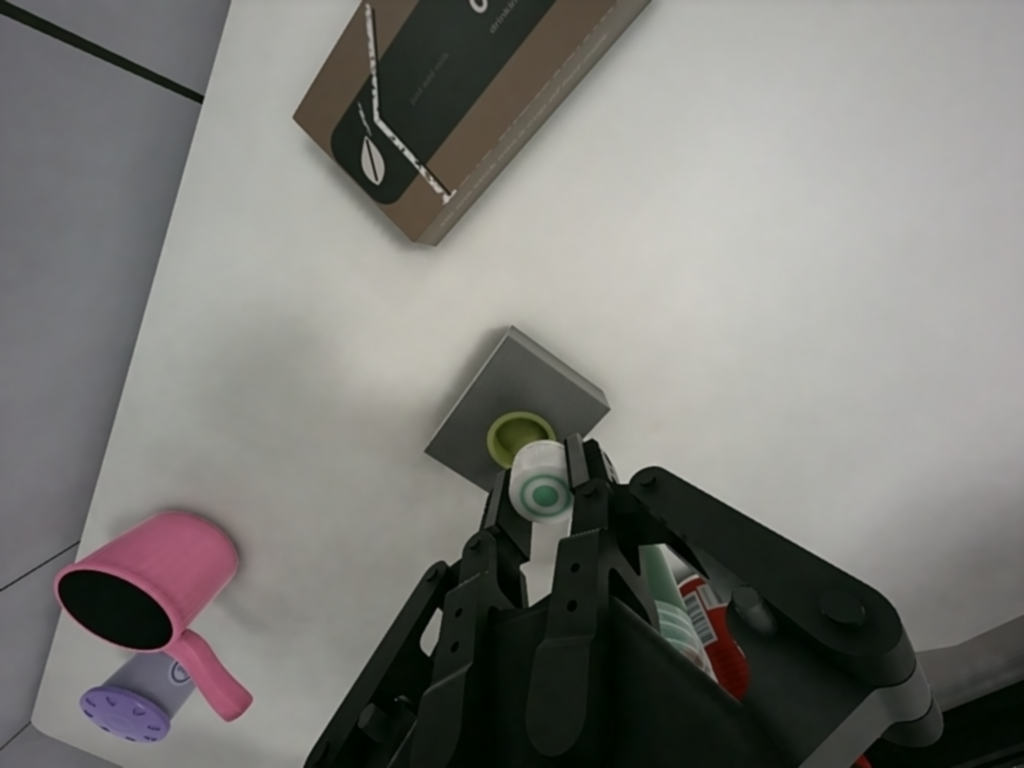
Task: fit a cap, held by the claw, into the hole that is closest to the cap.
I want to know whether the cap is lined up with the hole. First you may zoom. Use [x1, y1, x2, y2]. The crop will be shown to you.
[460, 350, 630, 520]
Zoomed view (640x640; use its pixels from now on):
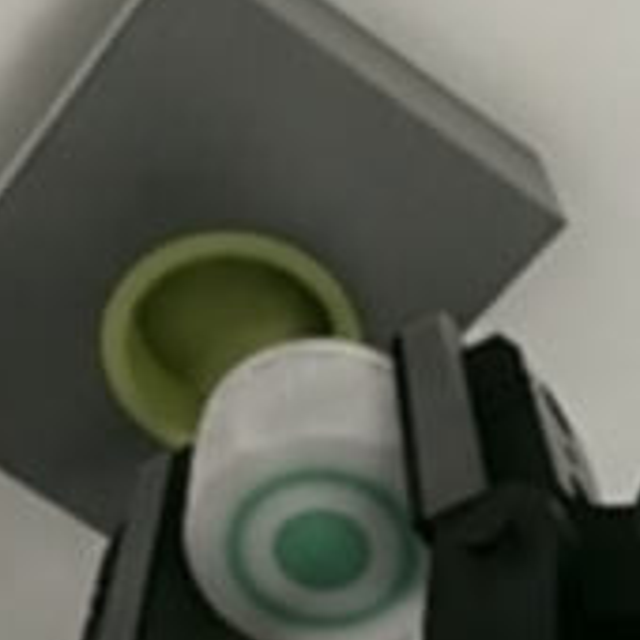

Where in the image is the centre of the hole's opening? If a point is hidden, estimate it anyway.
(230, 350)

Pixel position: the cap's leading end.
(320, 446)

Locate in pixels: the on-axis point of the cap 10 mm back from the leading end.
(321, 496)

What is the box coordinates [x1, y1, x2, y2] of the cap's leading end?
[199, 338, 444, 547]

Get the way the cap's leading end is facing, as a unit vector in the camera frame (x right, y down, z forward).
[0.09, -0.34, 0.94]

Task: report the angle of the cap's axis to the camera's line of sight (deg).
34

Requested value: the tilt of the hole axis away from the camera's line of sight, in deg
31

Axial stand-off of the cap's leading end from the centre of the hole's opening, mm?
33.5 mm

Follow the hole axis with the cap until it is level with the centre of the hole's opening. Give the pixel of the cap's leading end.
(318, 312)

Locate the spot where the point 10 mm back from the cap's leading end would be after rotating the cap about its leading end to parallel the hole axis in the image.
(321, 497)

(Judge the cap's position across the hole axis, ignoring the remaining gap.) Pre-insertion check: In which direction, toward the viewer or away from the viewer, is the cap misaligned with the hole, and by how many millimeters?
Toward the viewer, 7.4 mm

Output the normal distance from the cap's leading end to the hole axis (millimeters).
14.8
